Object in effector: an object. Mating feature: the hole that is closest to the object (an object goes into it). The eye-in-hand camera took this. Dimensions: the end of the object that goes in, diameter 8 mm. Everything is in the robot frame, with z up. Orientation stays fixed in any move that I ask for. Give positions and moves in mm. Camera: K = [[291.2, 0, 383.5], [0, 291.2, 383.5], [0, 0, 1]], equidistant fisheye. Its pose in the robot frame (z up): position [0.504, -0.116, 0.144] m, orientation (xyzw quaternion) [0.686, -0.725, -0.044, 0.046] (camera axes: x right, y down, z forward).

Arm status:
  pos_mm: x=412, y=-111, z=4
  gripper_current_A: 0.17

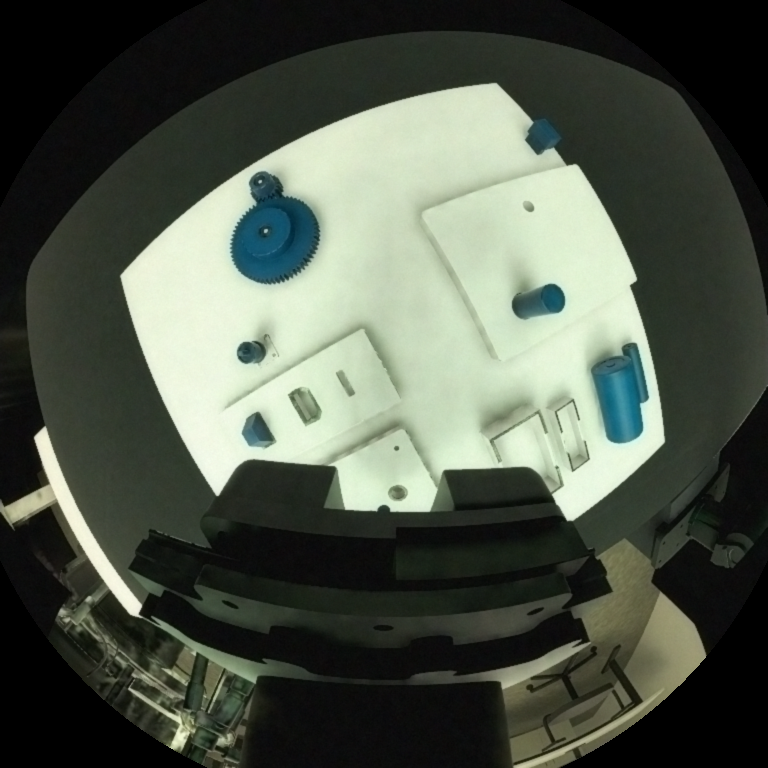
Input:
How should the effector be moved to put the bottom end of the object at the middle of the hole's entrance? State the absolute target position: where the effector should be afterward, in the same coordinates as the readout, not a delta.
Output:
x=414, y=-121, z=-13
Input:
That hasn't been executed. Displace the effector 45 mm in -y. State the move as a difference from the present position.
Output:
x=0, y=-45, z=0
